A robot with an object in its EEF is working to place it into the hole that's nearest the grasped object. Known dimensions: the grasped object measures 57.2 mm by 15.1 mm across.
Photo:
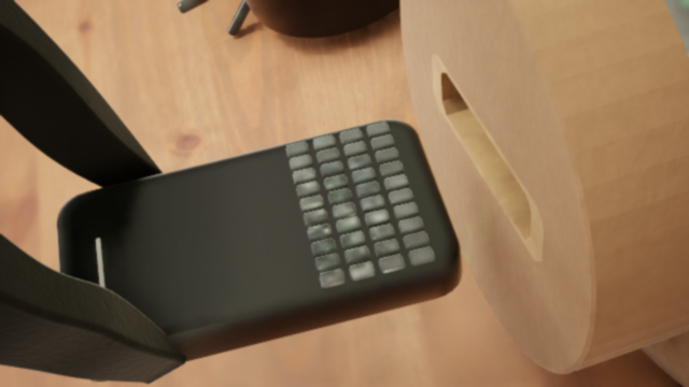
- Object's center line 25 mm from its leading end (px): (347, 220)
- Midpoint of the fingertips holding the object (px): (150, 273)
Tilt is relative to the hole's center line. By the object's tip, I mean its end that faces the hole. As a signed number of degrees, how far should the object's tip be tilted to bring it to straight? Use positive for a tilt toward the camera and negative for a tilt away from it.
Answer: -7°
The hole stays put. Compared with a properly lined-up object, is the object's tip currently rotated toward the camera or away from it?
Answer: The tip is rotated 7° toward the camera.
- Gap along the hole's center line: 17.5 mm
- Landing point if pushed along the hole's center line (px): (500, 177)
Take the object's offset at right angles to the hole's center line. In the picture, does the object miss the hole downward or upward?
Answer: It misses downward in the picture.
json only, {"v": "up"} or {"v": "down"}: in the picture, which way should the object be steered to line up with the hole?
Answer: {"v": "up"}
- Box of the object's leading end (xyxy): [414, 119, 467, 281]
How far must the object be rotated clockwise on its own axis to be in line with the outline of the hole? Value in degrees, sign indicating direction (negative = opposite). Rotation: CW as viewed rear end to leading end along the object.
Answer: 0
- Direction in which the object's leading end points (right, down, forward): [0.97, -0.24, 0.05]
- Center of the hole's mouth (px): (483, 152)
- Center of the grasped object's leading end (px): (439, 197)
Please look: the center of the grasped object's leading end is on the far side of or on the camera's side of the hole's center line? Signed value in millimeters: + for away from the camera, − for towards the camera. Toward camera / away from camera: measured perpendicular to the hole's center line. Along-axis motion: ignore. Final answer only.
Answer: -8.0
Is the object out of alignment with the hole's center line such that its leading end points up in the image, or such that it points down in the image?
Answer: Down
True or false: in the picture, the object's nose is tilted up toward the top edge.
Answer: False
